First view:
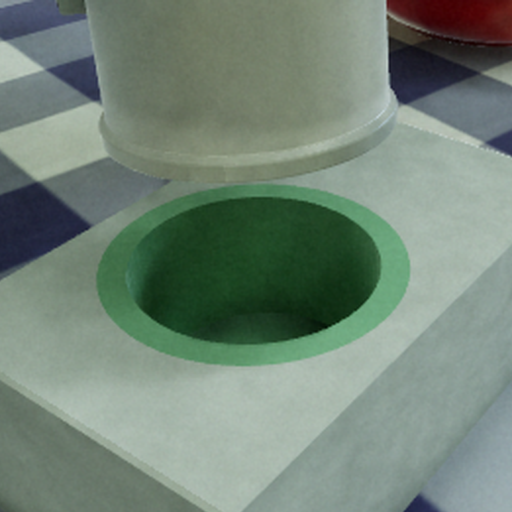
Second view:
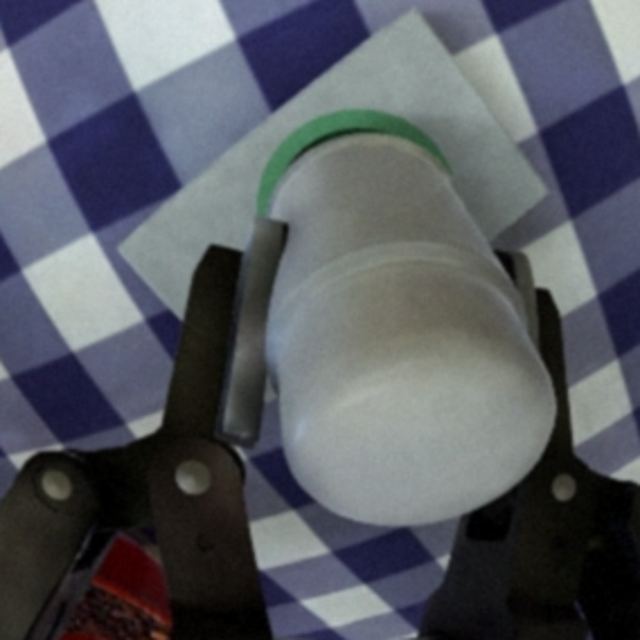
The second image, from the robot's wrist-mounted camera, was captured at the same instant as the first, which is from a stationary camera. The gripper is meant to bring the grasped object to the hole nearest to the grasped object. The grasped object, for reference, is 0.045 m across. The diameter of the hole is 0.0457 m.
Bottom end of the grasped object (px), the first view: (250, 122)
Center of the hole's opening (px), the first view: (254, 262)
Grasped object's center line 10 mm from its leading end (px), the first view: (243, 54)
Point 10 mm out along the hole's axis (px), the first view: (251, 213)
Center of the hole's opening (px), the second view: (358, 209)
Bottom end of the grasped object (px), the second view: (365, 229)
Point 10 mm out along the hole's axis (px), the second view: (361, 220)
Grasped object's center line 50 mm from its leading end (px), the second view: (403, 367)
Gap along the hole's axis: 27.7 mm
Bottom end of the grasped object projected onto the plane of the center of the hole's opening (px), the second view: (357, 198)
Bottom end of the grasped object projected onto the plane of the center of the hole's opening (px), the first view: (260, 272)
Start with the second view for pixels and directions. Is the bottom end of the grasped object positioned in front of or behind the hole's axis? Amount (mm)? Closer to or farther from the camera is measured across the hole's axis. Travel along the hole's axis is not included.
In front, 3.3 mm
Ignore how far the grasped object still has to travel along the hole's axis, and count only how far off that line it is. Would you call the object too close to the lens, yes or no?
Yes
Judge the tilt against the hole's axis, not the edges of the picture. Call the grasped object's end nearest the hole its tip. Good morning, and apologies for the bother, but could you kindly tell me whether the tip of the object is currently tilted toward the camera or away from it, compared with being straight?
Toward
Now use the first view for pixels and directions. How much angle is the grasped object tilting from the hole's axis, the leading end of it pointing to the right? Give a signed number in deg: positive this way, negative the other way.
2
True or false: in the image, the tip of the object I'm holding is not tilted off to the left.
True
